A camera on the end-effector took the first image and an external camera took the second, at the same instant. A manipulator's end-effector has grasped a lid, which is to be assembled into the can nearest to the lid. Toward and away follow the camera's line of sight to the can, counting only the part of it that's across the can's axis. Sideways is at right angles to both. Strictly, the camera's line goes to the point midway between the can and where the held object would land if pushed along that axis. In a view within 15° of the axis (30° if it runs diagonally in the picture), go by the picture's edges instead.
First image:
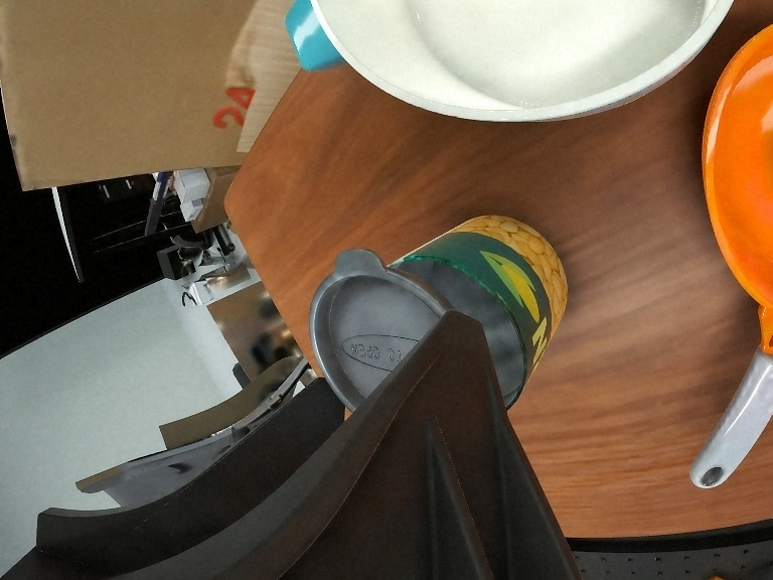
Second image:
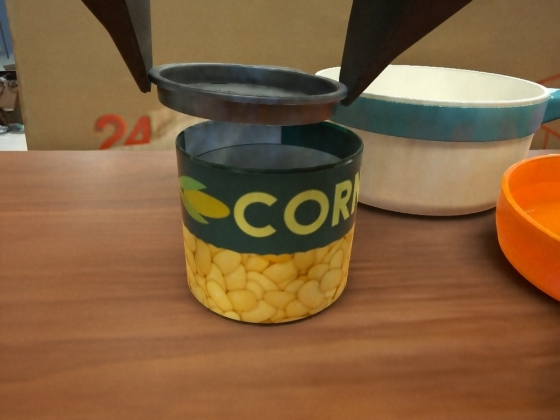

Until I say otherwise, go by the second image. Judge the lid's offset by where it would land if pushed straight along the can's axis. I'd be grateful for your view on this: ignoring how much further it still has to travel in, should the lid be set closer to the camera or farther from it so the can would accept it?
closer

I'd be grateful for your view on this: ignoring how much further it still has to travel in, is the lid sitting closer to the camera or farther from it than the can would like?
farther

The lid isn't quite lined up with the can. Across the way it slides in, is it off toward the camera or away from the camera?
away

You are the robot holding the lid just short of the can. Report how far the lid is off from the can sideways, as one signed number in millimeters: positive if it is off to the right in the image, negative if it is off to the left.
-7.2 mm

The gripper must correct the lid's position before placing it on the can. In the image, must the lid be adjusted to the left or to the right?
To the right

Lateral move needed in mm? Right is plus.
7.2 mm

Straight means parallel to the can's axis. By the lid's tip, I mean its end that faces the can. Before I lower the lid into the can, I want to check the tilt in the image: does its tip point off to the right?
No
